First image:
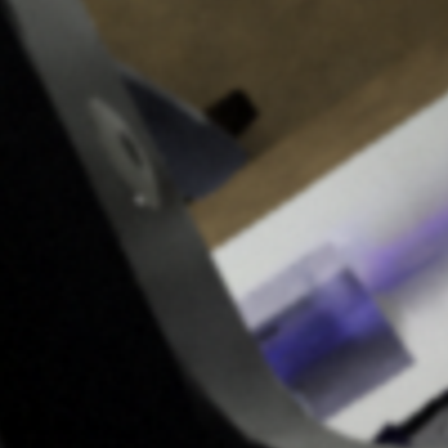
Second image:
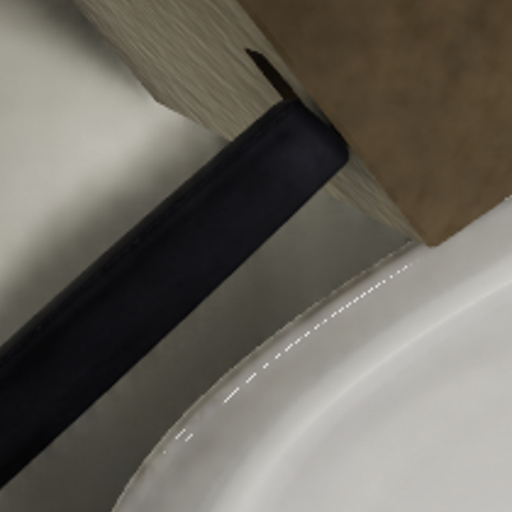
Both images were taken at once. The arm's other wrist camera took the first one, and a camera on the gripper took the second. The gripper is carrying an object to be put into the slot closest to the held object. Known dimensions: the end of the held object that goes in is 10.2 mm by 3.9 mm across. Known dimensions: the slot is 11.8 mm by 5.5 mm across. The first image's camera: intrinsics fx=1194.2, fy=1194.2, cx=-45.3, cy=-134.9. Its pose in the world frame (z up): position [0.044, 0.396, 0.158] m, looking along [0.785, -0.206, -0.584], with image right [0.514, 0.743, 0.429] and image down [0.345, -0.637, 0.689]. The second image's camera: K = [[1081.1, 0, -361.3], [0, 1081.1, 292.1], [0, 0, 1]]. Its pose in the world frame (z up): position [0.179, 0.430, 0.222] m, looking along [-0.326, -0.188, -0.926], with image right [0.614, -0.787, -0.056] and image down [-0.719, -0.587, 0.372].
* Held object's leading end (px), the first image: [221, 172]
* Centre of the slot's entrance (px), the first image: [215, 127]
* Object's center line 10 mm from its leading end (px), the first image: [197, 161]
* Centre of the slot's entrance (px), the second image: [285, 91]
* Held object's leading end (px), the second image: [323, 123]
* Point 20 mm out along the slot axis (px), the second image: [126, 214]
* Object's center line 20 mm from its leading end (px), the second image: [170, 263]
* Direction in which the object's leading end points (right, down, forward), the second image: [0.64, -0.71, -0.29]
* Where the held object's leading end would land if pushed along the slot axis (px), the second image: [326, 120]
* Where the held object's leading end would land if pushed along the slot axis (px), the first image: [221, 173]

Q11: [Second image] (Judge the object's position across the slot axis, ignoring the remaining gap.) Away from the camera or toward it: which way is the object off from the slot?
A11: toward

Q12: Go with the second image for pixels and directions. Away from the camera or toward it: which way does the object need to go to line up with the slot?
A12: away

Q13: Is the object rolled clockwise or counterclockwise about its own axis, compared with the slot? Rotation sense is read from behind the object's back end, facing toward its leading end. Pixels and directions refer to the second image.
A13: Counterclockwise

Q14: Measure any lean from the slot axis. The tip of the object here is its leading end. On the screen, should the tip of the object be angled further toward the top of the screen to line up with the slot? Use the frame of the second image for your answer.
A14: No

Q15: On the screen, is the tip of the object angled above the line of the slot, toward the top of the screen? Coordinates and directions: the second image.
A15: Yes
